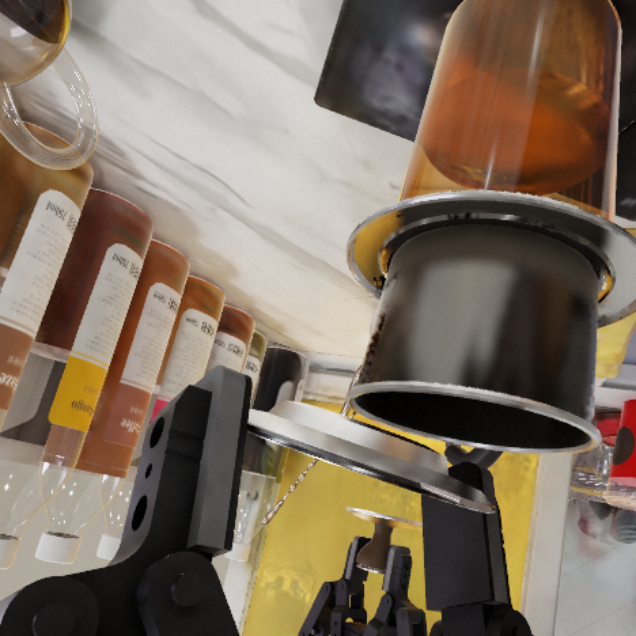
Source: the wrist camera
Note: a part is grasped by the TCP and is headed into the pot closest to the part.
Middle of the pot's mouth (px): (466, 426)
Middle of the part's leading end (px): (364, 425)
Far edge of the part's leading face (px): (371, 430)
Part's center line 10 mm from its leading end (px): (351, 462)
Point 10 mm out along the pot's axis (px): (460, 459)
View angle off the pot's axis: 79 degrees
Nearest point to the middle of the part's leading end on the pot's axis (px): (460, 459)
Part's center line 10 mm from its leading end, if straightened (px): (355, 464)
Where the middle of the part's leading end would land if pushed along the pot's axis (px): (371, 386)

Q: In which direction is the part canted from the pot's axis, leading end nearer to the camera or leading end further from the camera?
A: Nearer

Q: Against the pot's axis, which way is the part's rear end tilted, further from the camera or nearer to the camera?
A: Further

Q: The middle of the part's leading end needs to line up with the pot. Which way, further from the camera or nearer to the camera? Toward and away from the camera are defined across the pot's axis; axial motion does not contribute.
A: Further

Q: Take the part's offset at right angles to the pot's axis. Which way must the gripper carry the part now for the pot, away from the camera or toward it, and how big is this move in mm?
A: Away from the camera, 29 mm.

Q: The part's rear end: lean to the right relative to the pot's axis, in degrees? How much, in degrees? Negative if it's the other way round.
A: -8
